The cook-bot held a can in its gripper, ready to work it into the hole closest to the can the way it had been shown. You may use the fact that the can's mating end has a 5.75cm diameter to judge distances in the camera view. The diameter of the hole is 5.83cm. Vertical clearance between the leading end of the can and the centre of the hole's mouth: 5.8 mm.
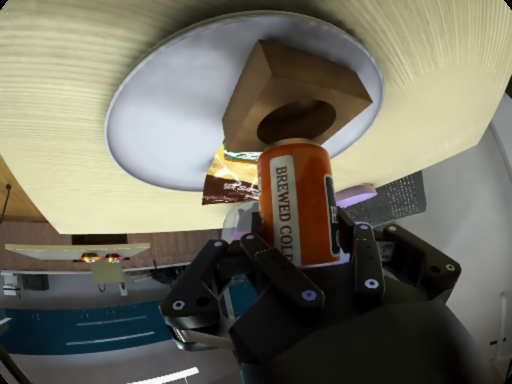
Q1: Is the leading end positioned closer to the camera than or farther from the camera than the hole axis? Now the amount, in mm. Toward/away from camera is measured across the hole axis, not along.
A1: Farther, 25.5 mm
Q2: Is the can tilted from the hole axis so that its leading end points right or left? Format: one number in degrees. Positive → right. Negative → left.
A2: 9
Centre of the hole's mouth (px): [297, 126]
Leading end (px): [292, 150]
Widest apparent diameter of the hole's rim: 82 px
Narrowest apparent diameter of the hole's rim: 42 px
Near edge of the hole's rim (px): [290, 102]
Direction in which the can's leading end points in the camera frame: [-0.05, -0.97, 0.23]
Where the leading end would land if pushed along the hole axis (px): [290, 144]
